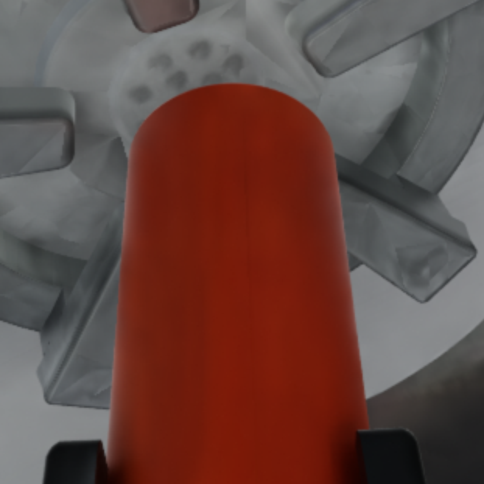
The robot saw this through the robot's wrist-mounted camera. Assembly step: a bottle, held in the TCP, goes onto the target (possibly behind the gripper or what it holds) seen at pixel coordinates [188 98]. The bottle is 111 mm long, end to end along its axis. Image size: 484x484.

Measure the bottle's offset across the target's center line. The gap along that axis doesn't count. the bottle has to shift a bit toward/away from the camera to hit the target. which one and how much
toward, 1.7 mm
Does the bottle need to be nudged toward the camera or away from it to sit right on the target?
Toward it
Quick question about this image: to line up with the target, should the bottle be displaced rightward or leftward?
It should be displaced leftward.
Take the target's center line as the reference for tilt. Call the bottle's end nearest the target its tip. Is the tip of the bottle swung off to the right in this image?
Yes.
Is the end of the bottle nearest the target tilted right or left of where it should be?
right
